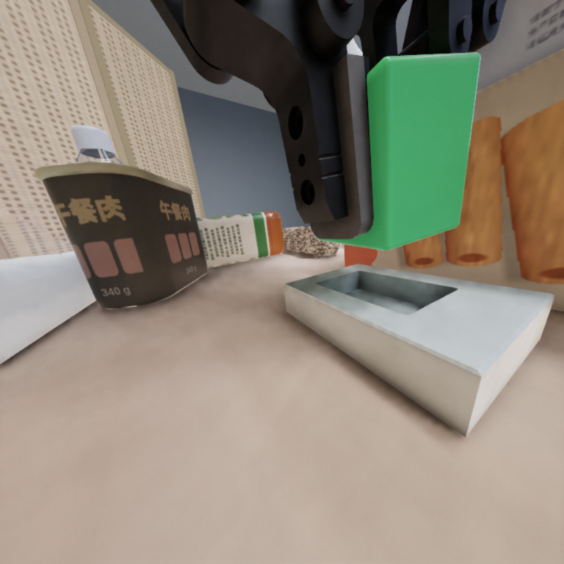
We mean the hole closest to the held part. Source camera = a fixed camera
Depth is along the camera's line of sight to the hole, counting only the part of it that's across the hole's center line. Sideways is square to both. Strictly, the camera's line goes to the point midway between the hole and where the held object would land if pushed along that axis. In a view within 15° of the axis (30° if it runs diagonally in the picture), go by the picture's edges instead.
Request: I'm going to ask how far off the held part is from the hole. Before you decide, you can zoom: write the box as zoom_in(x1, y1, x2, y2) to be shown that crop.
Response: zoom_in(230, 10, 520, 300)
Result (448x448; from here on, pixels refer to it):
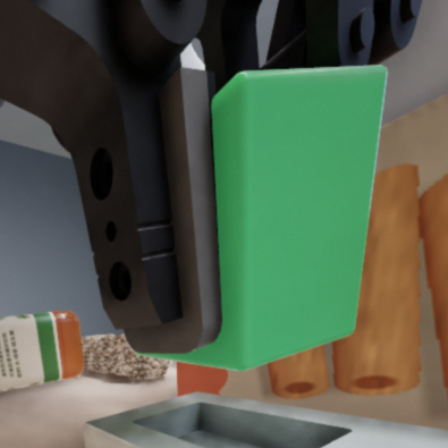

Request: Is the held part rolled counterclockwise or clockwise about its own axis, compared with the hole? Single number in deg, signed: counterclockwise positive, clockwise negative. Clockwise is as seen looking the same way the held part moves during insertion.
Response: -10

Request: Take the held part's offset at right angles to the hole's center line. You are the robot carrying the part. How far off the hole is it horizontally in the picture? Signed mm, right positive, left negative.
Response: -1.3 mm

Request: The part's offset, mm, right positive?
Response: -1.3 mm

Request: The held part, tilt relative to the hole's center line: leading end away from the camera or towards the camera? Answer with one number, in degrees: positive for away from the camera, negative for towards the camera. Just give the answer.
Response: 6

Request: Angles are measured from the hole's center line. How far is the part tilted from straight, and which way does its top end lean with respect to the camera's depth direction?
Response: 6 degrees, top end toward the camera

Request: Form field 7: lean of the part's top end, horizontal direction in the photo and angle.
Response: Left, 4°

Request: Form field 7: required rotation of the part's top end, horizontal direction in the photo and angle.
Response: Right, 4°

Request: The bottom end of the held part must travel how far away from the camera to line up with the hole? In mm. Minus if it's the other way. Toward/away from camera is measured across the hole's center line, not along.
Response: -3.2

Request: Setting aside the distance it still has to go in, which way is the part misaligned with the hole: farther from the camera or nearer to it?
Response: Farther
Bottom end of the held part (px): (222, 348)
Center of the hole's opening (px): (225, 425)
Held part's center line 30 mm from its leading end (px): (217, 204)
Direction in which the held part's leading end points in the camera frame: [0.21, 0.91, 0.36]
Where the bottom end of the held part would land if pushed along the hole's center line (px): (220, 421)
